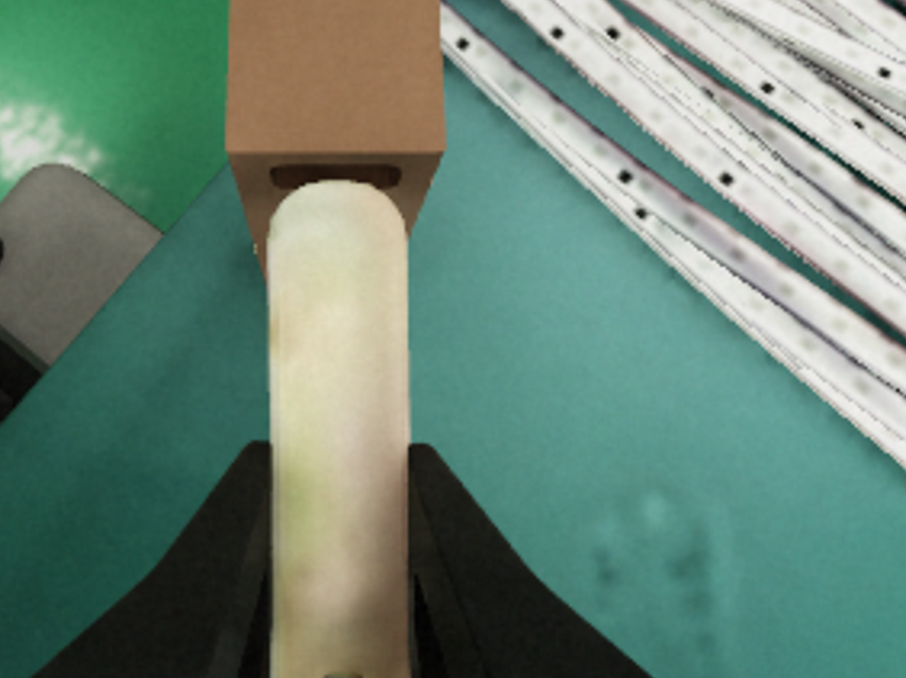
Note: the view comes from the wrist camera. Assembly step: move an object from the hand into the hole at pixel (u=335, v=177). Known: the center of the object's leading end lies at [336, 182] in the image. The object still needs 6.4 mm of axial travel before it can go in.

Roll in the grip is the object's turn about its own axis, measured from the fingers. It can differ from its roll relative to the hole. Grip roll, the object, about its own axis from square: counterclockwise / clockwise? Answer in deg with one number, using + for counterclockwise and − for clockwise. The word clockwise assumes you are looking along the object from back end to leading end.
-2
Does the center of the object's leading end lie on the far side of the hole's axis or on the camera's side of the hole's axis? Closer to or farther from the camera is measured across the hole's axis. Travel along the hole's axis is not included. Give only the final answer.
camera's side
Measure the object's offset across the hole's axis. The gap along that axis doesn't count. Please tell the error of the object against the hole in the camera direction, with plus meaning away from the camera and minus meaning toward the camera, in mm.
-18.6 mm
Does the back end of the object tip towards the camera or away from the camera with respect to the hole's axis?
away
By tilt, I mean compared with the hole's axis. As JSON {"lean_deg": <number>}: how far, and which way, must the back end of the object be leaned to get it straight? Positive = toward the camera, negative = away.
{"lean_deg": 15}
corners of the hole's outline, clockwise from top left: [268, 164], [404, 164], [397, 189], [272, 189]
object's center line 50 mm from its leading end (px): [339, 593]
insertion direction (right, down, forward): [0.01, -0.95, 0.30]
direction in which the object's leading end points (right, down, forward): [0.00, -1.00, 0.05]
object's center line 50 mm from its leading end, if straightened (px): [339, 625]
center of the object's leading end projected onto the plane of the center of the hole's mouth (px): [336, 133]
